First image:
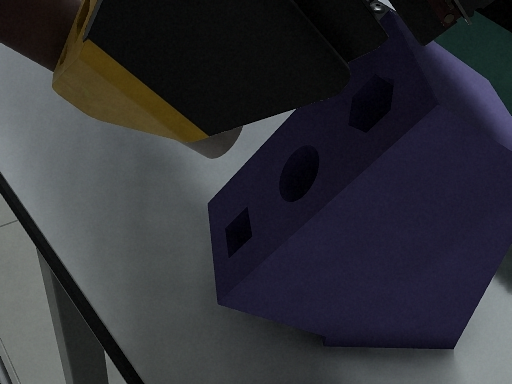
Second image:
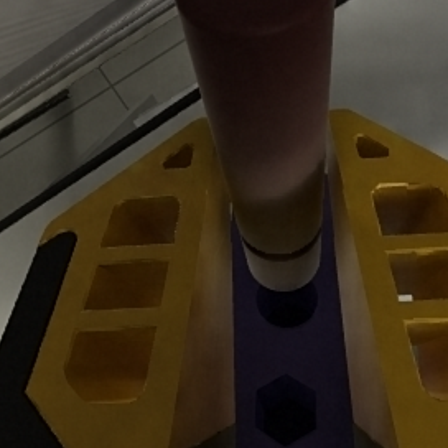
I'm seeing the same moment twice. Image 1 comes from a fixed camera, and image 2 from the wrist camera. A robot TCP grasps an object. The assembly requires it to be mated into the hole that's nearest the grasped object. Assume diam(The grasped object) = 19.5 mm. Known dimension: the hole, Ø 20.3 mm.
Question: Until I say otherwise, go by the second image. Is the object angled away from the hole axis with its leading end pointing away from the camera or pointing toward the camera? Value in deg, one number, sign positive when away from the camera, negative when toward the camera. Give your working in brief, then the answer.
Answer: Leading end at (283, 258)
50 mm back along its center line: (272, 154)
If it were straight, that would be at (272, 133)
The difference has a component of 20.1 px toward the camera
At about 4.04 px/mm, that's 20.1 / 4.04 = 5.0 mm
Its rear end leans asin(5.0 / 50) = 6° that way, so its leading end points away from the camera
Answer: +6

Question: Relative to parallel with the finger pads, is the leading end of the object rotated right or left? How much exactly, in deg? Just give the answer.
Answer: 0°

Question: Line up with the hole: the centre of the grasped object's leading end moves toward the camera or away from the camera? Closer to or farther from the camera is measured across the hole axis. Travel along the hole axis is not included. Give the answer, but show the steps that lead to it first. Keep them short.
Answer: The second image: leading end at (283, 258), hole at (286, 297)
The first image: leading end at (225, 131), hole at (298, 173)
Let g be the gap along the axis, d the offset away from the second image's camera, and s the offset to the right in the second image
s ≈ 0.2 mm
In the second image it looks 10.7 mm out along the axis: 0.4 g + 0.91 d = 10.7
In the first image it looks 25.8 mm out along the axis: 0.83 g + 0.26 d + 0.48 s = 25.8
Solving: g = 31.6 mm, d = -2.2 mm
Answer: away
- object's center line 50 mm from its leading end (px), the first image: (80, 44)
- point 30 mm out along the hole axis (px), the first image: (225, 139)
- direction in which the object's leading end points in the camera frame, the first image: [0.73, 0.40, 0.56]
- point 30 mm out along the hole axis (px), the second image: (282, 253)
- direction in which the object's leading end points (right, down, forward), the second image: [0.09, 0.46, 0.88]
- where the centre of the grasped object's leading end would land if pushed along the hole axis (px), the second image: (288, 304)
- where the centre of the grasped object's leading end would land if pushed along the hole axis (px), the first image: (302, 168)
